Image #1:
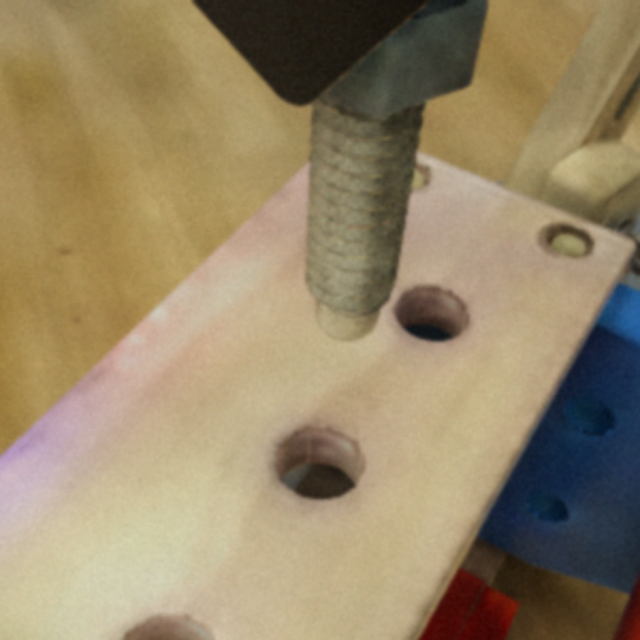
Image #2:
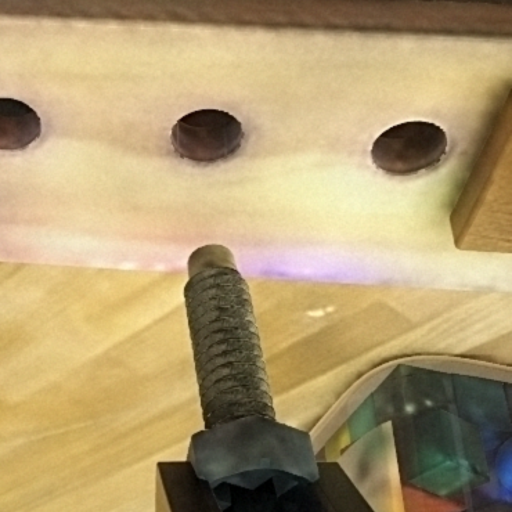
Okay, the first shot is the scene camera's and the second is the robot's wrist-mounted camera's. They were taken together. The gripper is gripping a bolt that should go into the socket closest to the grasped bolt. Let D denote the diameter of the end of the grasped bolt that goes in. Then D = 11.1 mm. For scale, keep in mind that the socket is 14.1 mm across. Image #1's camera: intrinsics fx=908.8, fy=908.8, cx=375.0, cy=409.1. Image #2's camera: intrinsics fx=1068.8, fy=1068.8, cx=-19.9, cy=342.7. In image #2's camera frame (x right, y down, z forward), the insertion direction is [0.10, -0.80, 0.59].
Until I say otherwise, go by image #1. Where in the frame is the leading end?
(346, 318)

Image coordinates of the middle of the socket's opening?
(320, 461)

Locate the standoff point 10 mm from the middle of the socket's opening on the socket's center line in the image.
(323, 424)

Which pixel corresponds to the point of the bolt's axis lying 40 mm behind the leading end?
(372, 60)

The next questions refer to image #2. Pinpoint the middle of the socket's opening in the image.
(206, 137)

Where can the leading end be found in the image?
(210, 258)

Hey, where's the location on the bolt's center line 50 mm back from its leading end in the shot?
(252, 496)

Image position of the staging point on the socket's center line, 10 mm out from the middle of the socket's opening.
(207, 172)

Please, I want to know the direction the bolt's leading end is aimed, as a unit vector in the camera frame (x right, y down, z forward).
[0.01, -0.78, 0.63]

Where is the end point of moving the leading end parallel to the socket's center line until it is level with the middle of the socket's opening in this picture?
(205, 129)

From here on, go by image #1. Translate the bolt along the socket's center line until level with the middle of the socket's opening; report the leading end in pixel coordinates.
(332, 465)

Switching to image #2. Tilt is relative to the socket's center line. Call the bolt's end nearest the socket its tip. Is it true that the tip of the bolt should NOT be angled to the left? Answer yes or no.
yes

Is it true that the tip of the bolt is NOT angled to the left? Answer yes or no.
no

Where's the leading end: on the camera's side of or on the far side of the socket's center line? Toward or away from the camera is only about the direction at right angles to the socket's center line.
Camera's side
